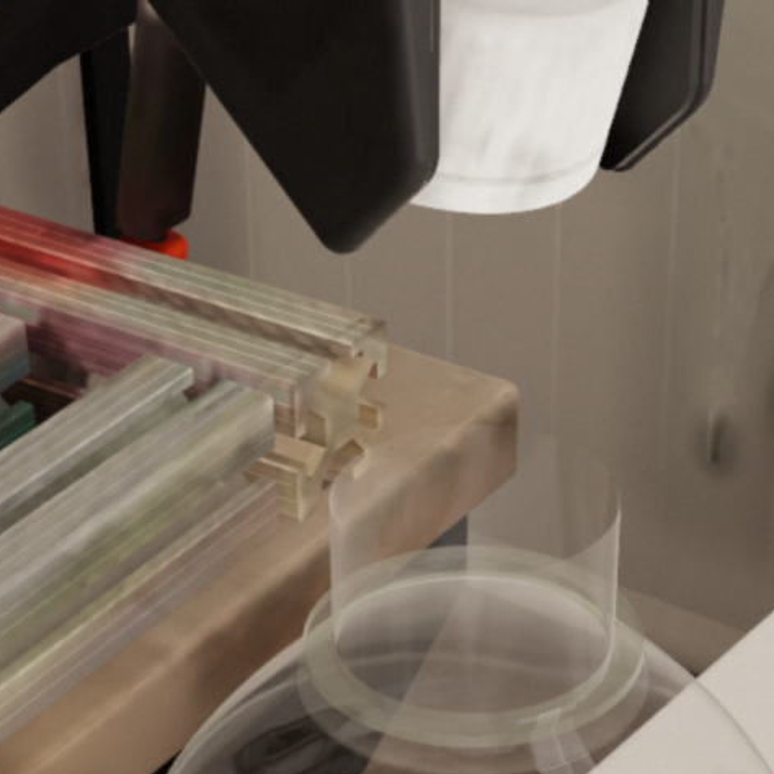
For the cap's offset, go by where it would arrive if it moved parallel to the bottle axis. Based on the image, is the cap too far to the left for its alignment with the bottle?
Yes
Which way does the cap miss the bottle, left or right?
left
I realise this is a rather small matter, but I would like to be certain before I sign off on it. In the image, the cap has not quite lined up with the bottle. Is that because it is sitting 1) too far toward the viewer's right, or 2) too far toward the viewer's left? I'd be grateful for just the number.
2
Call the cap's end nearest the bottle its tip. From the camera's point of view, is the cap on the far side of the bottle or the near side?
The far side
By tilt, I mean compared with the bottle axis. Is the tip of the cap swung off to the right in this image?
No.
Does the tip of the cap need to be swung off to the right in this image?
Yes.
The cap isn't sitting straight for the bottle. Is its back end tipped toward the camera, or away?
Toward
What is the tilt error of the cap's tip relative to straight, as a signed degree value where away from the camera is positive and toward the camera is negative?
+5.1°
